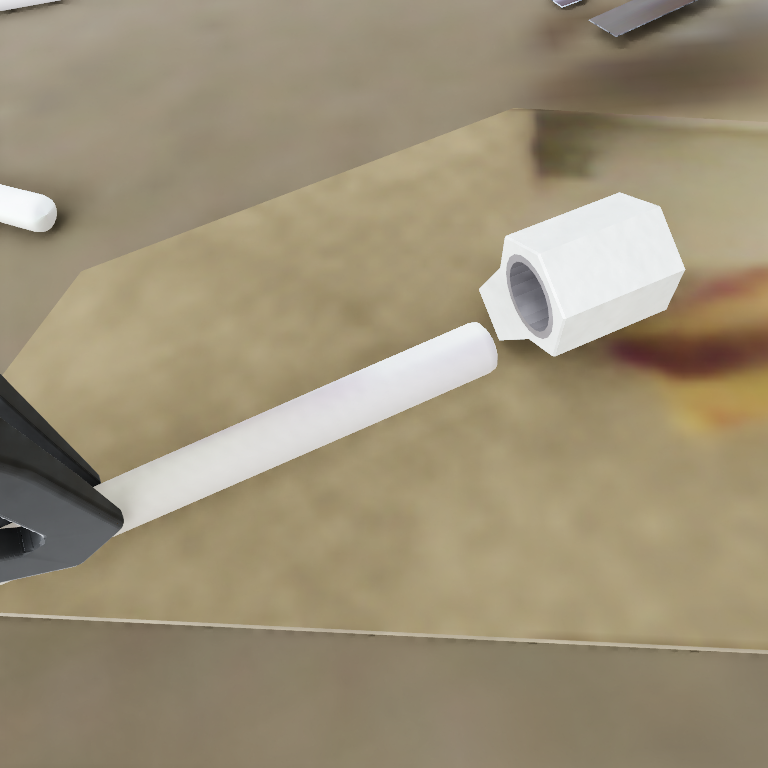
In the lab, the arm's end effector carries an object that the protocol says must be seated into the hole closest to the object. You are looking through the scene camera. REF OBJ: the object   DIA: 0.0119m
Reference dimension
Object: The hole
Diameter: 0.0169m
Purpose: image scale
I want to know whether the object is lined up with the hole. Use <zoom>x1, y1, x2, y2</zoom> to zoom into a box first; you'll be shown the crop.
<zoom>290, 120, 720, 550</zoom>
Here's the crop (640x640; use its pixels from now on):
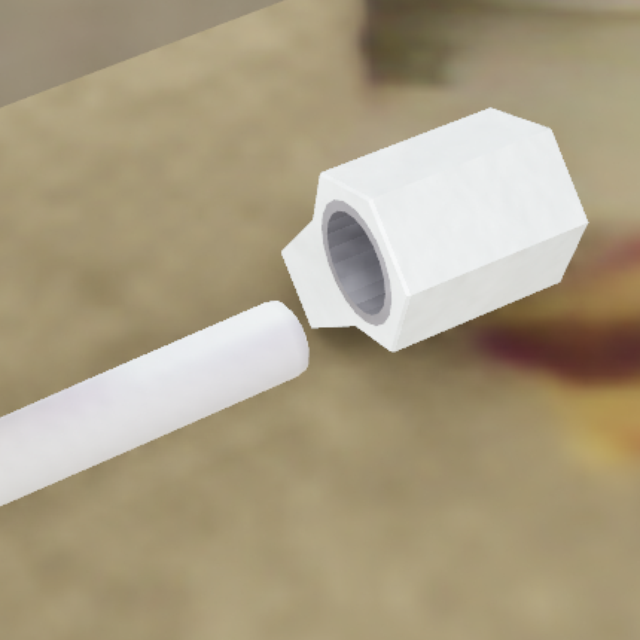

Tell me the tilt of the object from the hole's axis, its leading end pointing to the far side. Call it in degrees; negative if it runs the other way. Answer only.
-0.2

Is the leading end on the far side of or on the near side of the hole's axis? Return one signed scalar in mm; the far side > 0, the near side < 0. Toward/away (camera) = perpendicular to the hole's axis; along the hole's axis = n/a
-4.4

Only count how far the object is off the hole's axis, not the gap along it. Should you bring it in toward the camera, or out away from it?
Out away from it

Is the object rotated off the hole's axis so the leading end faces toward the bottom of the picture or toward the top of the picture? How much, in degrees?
1.2° up

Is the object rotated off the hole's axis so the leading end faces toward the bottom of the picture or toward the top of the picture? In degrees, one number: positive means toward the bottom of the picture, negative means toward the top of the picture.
-1.2

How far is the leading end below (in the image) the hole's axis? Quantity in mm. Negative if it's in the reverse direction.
6.3

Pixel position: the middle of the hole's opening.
[355, 263]

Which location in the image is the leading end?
[294, 333]

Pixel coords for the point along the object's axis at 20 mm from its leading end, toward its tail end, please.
[172, 386]

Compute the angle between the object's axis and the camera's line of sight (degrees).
71.2

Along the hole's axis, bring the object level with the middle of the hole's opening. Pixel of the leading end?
[381, 297]

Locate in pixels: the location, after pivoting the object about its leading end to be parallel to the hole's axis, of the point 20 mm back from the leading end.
[171, 384]
